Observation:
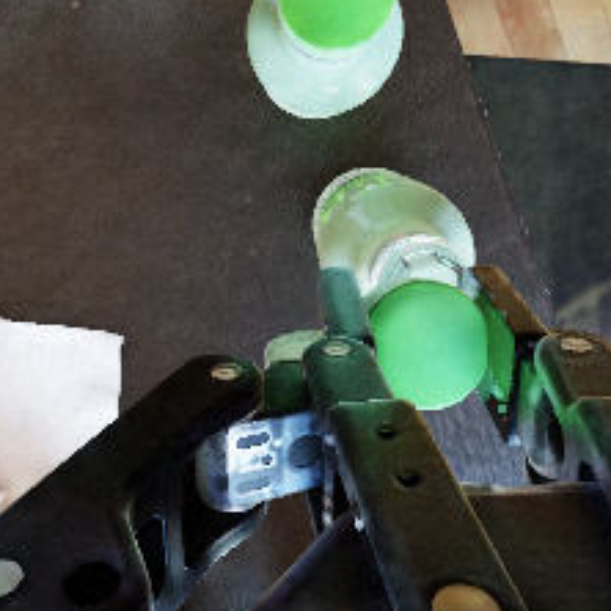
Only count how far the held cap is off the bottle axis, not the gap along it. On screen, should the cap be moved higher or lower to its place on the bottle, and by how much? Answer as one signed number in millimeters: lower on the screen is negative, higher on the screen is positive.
+5 mm
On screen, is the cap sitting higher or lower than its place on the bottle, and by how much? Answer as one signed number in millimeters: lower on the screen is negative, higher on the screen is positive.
-5 mm
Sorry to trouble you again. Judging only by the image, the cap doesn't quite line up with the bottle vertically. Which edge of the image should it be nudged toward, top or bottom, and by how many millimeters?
Top, 5 mm
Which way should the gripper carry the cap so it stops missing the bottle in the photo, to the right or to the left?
It should carry it to the right.
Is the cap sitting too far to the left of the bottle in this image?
Yes
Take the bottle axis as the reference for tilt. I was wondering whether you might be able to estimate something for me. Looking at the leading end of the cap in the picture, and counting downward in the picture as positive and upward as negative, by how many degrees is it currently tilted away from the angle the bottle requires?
+9°
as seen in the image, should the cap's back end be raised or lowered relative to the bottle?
it should be lowered.
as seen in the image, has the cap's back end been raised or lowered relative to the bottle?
it's been raised.
